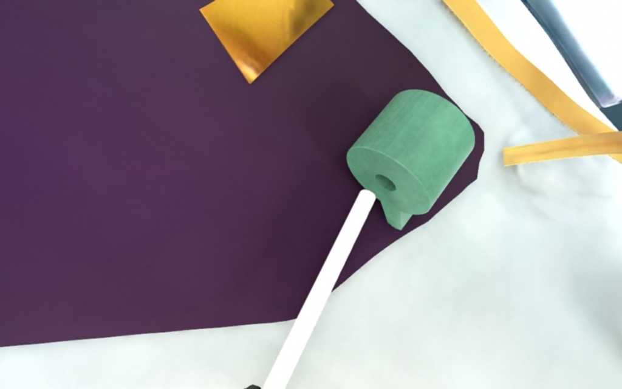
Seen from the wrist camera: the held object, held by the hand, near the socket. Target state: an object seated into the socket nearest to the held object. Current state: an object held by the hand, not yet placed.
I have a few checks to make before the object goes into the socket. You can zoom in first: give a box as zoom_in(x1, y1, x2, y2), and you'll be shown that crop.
zoom_in(330, 160, 430, 260)
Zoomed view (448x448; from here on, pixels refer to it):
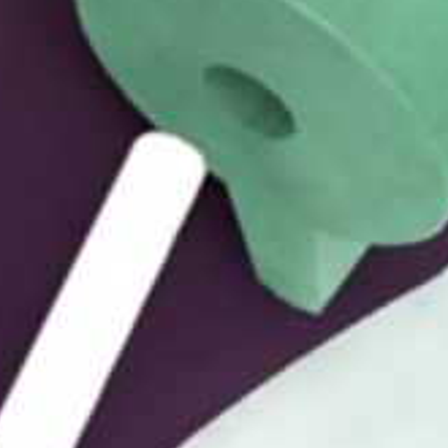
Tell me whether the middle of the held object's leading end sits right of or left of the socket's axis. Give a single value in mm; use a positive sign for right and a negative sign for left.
-3.3
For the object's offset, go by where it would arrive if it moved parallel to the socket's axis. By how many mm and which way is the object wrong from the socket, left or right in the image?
3.3 mm left
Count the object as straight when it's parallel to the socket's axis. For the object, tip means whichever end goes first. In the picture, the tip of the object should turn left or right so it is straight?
right
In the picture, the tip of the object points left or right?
left
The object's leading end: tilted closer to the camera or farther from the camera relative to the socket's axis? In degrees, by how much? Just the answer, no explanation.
1° farther
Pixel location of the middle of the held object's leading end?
x=174, y=149
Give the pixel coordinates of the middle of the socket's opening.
x=248, y=102
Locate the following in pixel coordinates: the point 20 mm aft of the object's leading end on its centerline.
x=98, y=303
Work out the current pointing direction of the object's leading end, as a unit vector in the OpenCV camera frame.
[0.46, -0.84, 0.29]
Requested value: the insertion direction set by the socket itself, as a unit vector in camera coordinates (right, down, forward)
[0.63, -0.74, 0.25]
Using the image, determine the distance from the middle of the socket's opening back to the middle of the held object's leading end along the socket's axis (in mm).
10.0
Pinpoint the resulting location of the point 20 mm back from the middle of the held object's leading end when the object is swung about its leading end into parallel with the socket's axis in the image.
x=67, y=284
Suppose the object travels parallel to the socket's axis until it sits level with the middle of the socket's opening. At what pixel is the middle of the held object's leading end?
x=225, y=85
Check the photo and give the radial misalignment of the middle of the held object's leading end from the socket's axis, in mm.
3.3
